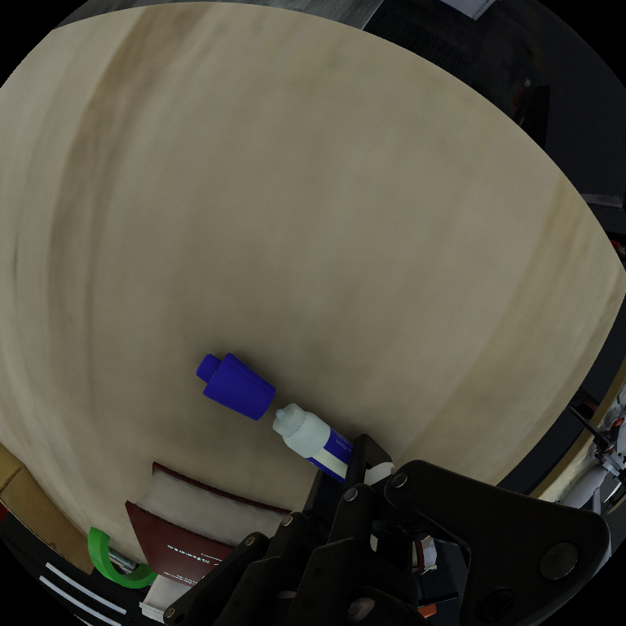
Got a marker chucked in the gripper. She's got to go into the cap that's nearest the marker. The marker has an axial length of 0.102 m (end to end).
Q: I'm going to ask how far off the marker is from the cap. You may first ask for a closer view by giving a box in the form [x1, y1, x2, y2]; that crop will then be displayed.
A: [240, 340, 390, 490]
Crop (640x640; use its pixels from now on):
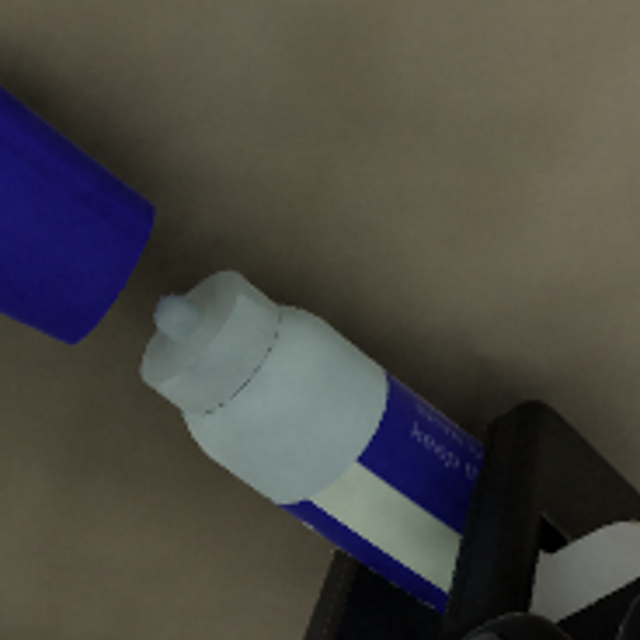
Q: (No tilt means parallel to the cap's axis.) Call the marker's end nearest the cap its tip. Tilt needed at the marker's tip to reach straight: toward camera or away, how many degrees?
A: Away, 3.8°
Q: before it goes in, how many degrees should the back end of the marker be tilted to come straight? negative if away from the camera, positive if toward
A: +3.8°
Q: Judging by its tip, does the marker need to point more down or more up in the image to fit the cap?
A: down
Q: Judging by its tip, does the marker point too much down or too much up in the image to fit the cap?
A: up
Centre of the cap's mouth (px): x=109, y=273
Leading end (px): x=159, y=302
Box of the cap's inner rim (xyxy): [69, 208, 150, 338]
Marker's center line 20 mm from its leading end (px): x=312, y=422
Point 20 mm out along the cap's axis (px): x=290, y=374
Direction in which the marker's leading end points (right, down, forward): [-0.69, -0.70, -0.18]
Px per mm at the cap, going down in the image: 10.9
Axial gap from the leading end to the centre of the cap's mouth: 5.4 mm
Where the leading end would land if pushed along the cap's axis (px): x=109, y=272
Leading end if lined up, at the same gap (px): x=160, y=302
